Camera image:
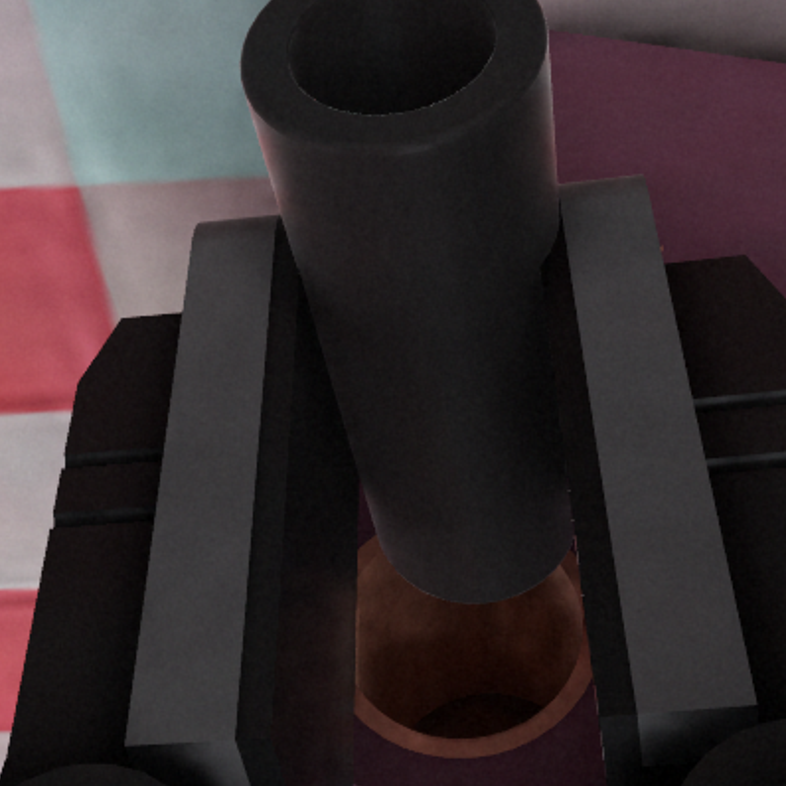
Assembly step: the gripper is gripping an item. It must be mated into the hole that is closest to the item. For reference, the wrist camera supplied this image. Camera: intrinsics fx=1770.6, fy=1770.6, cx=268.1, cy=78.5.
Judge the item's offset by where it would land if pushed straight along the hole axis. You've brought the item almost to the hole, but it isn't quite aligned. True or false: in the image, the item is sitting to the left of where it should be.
False
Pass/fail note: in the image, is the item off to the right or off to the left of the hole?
Off to the right
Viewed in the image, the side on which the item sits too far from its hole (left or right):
Right
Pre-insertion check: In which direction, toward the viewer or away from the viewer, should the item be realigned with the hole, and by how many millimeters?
Toward the viewer, 1 mm
